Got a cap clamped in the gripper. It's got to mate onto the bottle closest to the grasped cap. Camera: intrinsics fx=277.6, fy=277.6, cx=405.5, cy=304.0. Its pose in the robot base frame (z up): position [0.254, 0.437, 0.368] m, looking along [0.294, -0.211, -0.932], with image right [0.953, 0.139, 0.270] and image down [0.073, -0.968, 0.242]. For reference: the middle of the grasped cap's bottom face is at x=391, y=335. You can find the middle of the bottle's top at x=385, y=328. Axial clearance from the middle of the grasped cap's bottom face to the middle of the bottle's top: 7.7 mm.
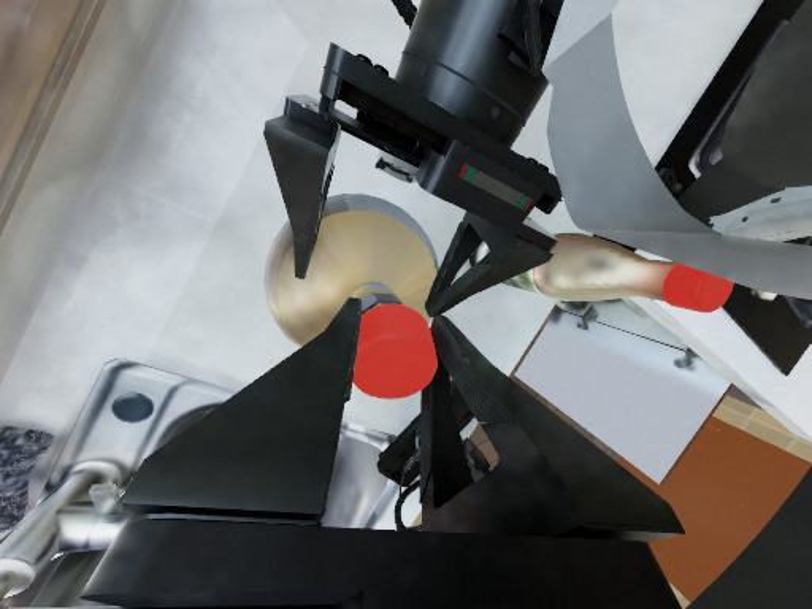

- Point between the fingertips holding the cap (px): x=395, y=317
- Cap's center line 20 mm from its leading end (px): x=392, y=370
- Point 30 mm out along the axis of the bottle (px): x=403, y=358
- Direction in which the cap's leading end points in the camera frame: [-0.08, -0.52, 0.85]
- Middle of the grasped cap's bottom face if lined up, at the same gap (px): x=389, y=334
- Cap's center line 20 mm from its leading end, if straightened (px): x=403, y=355
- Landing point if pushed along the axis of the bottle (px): x=387, y=329
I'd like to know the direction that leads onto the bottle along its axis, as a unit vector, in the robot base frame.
[0.00, 0.00, -1.00]
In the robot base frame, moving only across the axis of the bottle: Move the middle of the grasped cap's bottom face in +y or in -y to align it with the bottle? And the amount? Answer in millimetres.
+y, 0.1 mm
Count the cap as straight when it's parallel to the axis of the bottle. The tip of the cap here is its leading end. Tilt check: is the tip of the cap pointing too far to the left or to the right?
right
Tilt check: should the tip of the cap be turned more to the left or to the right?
left
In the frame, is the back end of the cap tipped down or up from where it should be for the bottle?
down
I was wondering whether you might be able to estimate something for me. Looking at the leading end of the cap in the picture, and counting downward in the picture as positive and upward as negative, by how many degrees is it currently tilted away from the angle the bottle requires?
-17°
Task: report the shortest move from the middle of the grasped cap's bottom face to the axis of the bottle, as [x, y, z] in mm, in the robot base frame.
[-0.6, 0.1, 0.0]
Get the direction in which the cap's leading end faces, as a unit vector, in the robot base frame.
[0.14, 0.31, -0.94]
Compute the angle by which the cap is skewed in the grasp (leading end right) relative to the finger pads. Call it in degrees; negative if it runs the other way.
0
